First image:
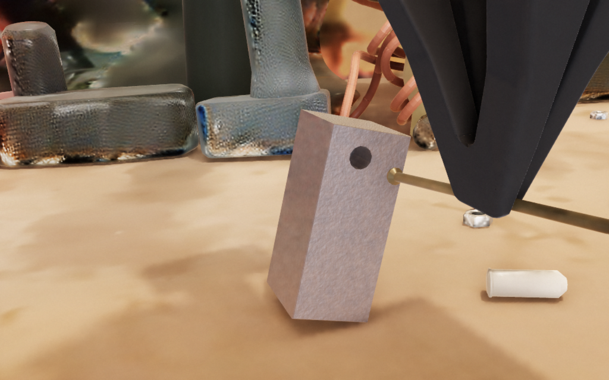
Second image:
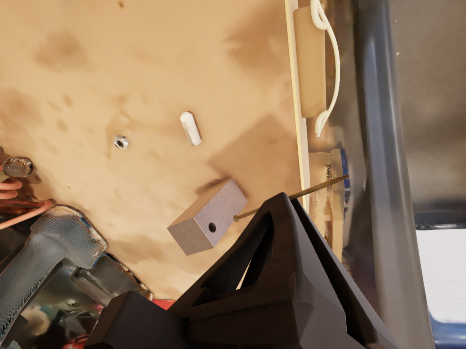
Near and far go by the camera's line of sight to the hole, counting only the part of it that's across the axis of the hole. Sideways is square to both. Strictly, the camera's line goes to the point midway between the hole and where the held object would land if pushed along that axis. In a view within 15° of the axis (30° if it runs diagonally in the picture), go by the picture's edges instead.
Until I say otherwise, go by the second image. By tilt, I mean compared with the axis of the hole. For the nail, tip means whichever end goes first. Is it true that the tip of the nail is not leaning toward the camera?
Yes
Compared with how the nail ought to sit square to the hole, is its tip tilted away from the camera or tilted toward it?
Away from the camera
